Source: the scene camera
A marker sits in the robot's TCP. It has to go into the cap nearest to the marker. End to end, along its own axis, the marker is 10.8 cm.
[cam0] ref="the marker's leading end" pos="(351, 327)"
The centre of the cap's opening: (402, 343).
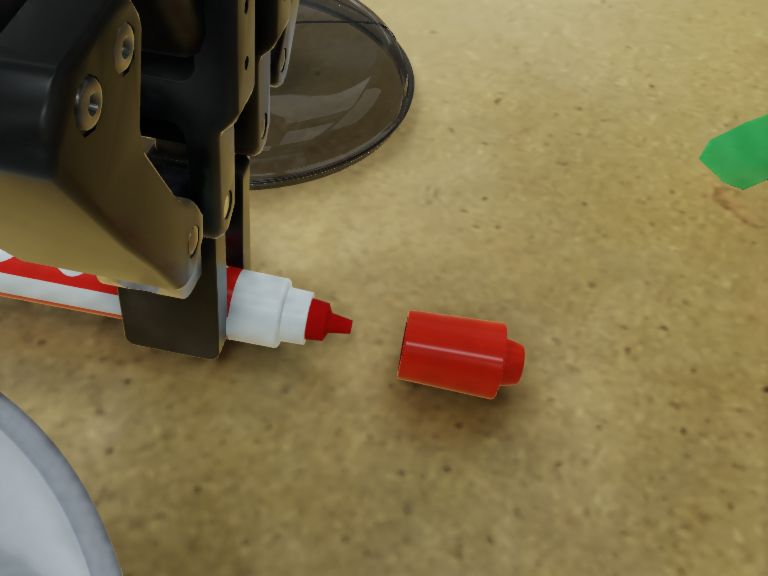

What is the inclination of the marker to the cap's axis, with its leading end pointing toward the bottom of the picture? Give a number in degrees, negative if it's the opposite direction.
1
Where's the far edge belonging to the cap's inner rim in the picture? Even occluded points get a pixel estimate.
(402, 343)
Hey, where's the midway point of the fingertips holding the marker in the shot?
(188, 308)
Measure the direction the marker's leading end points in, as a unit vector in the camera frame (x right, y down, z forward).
[0.98, 0.19, 0.00]
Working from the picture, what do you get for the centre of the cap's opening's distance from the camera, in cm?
17.8 cm
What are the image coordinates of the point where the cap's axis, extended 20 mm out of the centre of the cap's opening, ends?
(318, 328)
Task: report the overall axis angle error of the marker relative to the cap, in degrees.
1°
